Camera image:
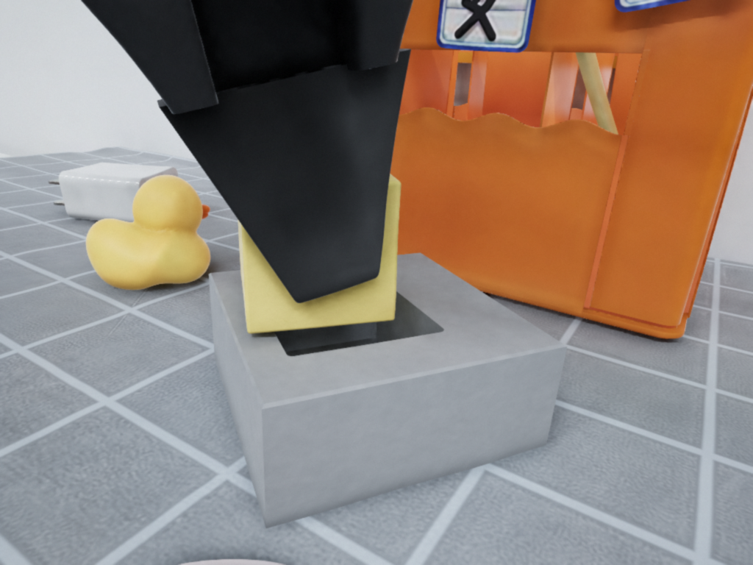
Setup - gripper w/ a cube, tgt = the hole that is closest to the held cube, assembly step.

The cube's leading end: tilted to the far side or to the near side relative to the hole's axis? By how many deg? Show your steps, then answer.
Leading end at [312, 297]
10 mm back along its center line: [312, 262]
If it were straight, that would be at [312, 262]
The difference has a component of 0.5 px to the near side
At about 1.31 px/mm, that's 0.5 / 1.31 = 0.4 mm
Its top leans asin(0.4 / 10) = 2° that way, so its leading end points to the far side
Final answer: far side, 2°
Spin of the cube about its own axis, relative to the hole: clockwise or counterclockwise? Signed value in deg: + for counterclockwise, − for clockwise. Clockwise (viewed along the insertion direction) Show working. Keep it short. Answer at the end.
Across its leading end, its midline runs from [244, 303] to [376, 292]
Matched to the hole, that would run from [245, 307] to [373, 288]
So it's rolled about 8° clockwise
Final answer: -8
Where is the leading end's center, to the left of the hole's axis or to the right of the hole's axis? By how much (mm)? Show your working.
Leading end at [312, 297], hole at [342, 309]
Gap along the axis ≈ 2.5 mm
Pushed straight in, it lands at [312, 306]
Its miss has a component of 30.5 px left
Scale that way ≈ 3.77 px/mm
Offset = 30.5 / 3.77 = 8.1 mm
Final answer: left, 8.1 mm
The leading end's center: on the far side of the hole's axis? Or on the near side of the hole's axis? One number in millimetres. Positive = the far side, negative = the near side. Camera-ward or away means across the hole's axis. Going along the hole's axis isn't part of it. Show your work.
Leading end at [312, 297], hole at [342, 309]
Gap along the axis ≈ 2.5 mm
Pushed straight in, it lands at [312, 306]
Its miss has a component of 3.0 px to the far side
Scale that way ≈ 1.57 px/mm
Offset = 3.0 / 1.57 = 1.9 mm
Final answer: 1.9
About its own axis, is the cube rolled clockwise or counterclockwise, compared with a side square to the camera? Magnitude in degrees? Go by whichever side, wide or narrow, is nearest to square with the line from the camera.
counterclockwise, 9°
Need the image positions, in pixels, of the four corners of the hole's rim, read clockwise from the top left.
[251, 291], [380, 276], [446, 331], [288, 357]
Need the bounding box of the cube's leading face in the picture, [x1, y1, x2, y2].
[241, 269, 395, 335]
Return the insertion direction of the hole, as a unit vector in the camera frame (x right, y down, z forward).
[-0.05, 0.93, 0.37]
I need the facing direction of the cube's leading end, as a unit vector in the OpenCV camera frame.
[-0.04, 0.91, 0.40]
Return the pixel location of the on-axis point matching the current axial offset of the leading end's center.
[343, 301]
